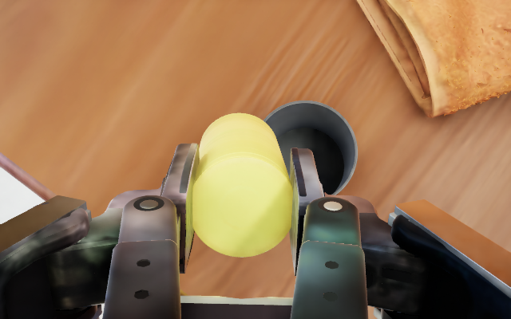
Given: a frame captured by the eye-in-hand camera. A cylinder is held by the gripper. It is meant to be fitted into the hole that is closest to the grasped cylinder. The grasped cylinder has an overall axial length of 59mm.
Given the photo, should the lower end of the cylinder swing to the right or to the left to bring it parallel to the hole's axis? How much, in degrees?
right, 7°
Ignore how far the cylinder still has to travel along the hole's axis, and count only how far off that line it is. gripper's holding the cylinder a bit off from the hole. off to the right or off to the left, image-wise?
to the left
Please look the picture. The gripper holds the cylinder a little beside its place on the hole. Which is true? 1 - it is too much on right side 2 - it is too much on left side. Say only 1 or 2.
2
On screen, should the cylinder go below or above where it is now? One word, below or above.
above
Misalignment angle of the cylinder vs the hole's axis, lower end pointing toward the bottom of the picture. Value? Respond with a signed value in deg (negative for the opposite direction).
-22
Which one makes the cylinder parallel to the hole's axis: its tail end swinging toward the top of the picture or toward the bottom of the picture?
up
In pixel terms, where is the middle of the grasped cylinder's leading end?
(239, 151)
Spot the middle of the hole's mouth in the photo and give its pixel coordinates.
(304, 152)
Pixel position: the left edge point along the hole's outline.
(254, 152)
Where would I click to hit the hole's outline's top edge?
(303, 102)
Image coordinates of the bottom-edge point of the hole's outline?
(304, 202)
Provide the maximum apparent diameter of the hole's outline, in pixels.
100 px
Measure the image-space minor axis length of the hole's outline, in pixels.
99 px
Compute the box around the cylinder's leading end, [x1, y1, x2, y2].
[199, 112, 278, 189]
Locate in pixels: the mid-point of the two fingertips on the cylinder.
(243, 178)
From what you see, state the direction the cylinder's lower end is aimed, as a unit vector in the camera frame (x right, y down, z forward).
[-0.04, -0.28, 0.96]
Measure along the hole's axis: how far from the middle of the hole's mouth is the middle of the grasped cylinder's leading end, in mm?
Hard to tell when looking along the axis: roughly 18 to 43 mm. A side view would settle it.
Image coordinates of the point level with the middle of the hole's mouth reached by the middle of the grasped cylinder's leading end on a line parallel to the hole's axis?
(246, 159)
